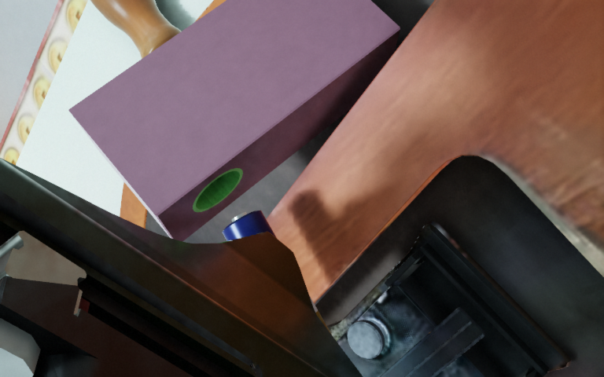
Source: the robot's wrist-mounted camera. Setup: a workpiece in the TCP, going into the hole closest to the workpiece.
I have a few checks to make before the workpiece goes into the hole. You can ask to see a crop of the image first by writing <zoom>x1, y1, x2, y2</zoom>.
<zoom>170, 130, 280, 240</zoom>
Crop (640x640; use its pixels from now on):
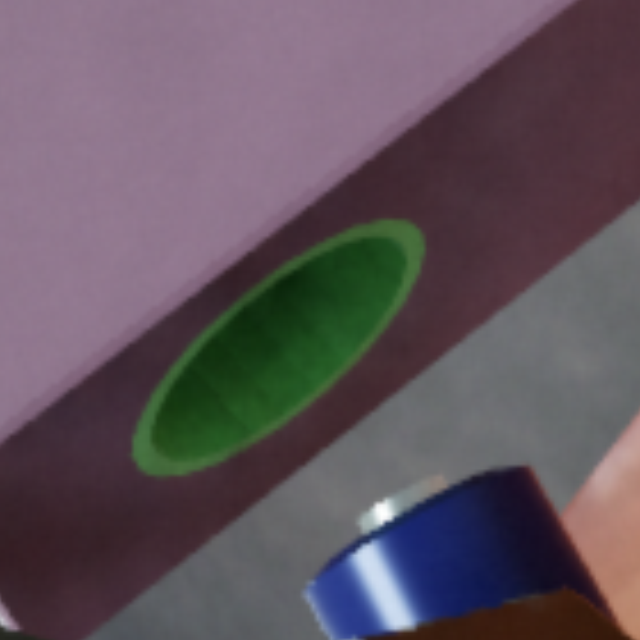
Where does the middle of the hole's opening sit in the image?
(281, 350)
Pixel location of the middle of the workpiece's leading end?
(399, 498)
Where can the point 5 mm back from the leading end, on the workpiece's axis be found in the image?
(444, 577)
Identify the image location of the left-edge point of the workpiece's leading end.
(304, 551)
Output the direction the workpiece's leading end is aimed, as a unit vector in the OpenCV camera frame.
[-0.50, -0.86, 0.09]
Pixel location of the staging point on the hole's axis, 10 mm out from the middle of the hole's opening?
(399, 485)
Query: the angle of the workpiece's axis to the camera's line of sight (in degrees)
84°
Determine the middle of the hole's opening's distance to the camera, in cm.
19.4 cm
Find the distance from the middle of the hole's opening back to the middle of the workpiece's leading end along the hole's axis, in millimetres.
7.9 mm
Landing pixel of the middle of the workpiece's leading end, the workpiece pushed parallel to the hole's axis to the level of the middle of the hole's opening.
(310, 396)
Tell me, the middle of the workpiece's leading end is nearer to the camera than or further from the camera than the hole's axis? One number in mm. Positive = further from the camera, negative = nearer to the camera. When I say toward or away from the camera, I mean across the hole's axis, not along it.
+8.8
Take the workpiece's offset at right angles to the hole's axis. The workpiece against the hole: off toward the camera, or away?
away
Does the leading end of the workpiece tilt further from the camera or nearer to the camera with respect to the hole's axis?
Nearer
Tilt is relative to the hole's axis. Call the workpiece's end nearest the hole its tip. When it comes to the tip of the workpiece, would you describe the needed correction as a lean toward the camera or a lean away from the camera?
Away
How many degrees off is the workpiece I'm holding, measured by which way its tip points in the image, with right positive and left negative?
12°
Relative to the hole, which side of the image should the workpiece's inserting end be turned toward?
Left
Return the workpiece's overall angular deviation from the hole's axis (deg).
16°
